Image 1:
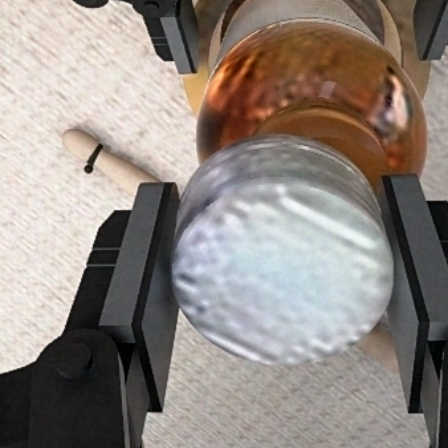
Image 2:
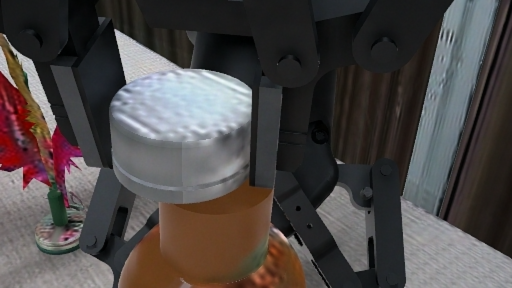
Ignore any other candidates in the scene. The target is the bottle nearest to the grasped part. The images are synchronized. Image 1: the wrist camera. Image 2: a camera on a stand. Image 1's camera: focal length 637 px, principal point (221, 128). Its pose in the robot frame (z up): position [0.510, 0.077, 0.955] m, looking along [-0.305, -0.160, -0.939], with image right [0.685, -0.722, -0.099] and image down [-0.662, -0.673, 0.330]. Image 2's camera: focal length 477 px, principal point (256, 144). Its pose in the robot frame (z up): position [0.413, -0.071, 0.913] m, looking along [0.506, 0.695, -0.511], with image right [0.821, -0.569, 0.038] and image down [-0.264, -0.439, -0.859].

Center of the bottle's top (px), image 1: (321, 213)
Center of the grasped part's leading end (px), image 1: (277, 225)
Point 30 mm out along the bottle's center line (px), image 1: (330, 296)
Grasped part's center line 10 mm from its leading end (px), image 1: (277, 253)
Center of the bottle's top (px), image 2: (216, 177)
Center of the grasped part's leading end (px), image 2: (186, 156)
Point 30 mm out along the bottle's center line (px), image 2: (216, 82)
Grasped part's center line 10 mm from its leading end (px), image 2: (184, 127)
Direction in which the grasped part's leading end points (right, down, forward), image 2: [-0.04, 0.82, 0.57]
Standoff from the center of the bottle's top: 6 mm
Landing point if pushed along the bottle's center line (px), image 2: (186, 173)
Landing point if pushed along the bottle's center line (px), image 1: (278, 212)

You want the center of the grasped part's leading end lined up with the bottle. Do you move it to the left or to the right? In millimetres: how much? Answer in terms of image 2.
9 mm right

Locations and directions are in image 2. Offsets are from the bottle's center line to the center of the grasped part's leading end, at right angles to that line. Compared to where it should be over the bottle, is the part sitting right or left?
left

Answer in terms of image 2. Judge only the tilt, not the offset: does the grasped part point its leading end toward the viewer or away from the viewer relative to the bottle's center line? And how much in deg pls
4° away

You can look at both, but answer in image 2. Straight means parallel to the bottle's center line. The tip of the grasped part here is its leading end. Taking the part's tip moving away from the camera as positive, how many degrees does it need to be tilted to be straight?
-4°

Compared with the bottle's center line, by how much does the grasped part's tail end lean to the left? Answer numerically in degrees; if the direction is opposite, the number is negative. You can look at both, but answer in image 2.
0

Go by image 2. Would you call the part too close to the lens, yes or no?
No

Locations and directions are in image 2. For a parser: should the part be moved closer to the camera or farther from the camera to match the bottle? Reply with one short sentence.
It should be moved closer to the camera.
